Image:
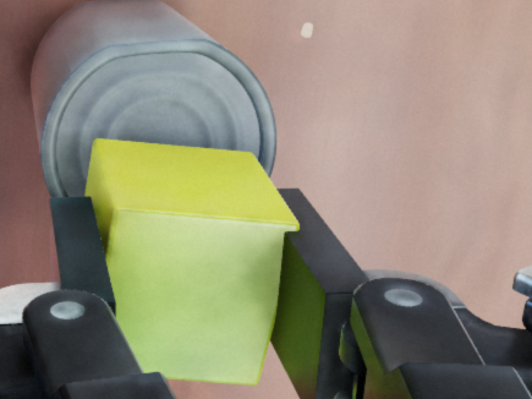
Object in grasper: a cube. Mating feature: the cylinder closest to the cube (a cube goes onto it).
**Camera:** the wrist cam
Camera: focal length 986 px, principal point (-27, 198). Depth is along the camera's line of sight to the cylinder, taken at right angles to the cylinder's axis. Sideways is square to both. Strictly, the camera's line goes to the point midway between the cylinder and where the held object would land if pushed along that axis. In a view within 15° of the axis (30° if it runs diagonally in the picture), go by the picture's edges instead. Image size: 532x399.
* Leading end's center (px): (158, 219)
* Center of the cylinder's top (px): (158, 149)
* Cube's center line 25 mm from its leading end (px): (184, 289)
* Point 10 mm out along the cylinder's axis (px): (166, 164)
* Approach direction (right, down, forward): [0.02, -0.31, 0.95]
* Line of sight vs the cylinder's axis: 17.9 degrees
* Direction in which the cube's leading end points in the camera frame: [0.00, -0.43, 0.90]
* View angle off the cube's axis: 28.3 degrees
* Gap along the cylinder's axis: 0.0048 m
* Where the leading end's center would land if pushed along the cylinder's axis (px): (154, 211)
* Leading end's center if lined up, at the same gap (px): (162, 156)
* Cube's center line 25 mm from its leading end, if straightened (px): (183, 272)

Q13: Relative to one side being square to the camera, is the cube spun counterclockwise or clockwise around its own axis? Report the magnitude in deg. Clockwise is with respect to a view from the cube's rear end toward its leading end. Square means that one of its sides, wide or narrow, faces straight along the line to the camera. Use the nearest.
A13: Clockwise, 28.0 degrees

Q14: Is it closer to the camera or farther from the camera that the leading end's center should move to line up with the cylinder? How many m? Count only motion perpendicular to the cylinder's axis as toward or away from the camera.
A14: Closer, 0.0106 m

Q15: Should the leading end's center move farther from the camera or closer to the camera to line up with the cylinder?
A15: Closer

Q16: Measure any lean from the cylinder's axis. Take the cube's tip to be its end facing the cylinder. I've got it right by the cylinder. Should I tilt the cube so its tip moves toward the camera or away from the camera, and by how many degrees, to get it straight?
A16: Tip away from the camera, 6.6°

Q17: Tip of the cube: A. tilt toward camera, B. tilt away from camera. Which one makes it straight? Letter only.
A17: B
